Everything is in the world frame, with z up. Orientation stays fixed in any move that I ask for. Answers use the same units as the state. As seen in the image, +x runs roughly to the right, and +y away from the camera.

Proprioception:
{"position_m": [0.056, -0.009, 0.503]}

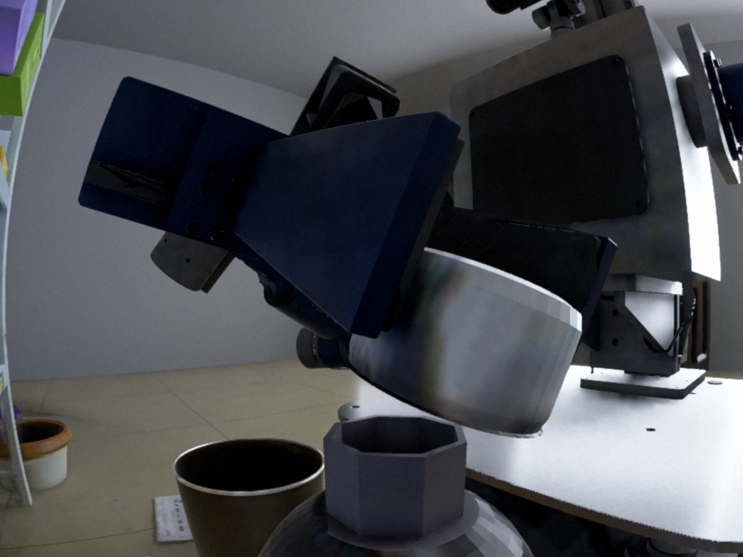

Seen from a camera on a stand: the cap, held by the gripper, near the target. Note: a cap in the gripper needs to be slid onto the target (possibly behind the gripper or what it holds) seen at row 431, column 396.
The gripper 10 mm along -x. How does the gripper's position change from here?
[-0.010, 0.000, 0.000]
